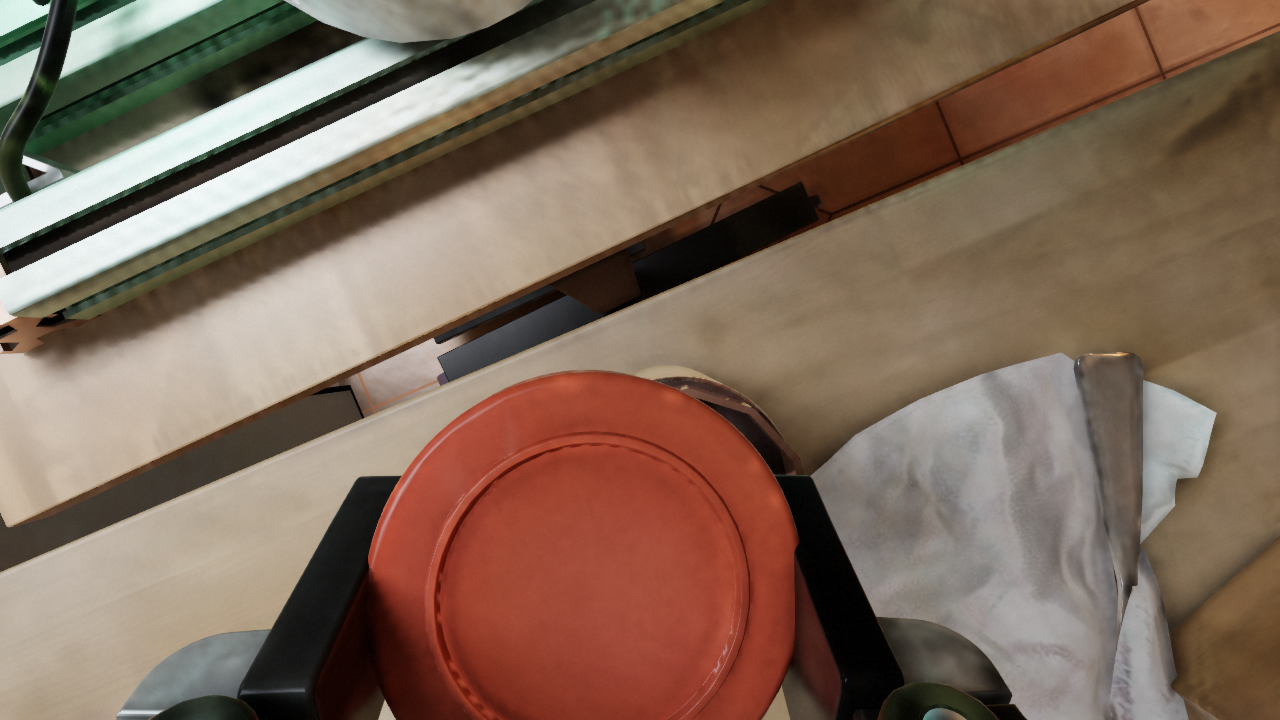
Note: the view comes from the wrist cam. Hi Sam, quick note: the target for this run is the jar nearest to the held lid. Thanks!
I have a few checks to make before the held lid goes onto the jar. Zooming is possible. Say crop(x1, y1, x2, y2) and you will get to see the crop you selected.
crop(300, 80, 940, 720)
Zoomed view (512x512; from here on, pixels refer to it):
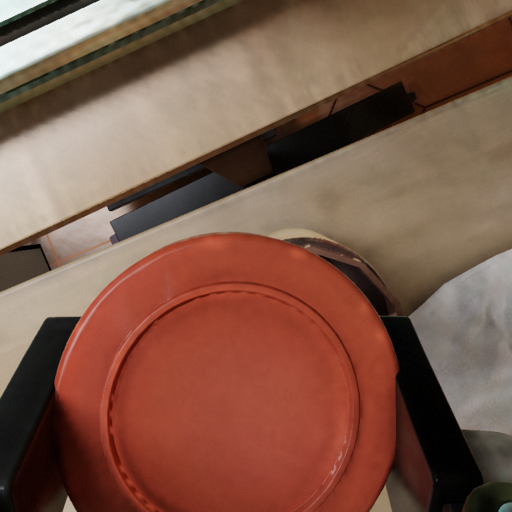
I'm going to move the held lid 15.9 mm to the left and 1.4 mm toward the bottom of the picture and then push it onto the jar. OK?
Not yet. That move goes the wrong way. Tilt the held lid's tail end 7.0 degrees to the left and 3.7 degrees toward the bottom of the picture, pivoting on its leading end. Shift the held lid 15.9 mm to the right and 1.4 mm toward the bottom of the picture. Then guide it straight on.
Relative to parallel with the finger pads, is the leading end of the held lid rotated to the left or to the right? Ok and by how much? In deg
left, 2.0 degrees
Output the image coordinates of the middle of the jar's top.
(307, 350)
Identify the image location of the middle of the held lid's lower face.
(228, 383)
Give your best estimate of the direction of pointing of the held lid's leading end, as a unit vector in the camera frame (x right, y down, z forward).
[-0.09, 0.05, 0.99]
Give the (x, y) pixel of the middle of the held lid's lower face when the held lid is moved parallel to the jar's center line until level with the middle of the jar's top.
(242, 343)
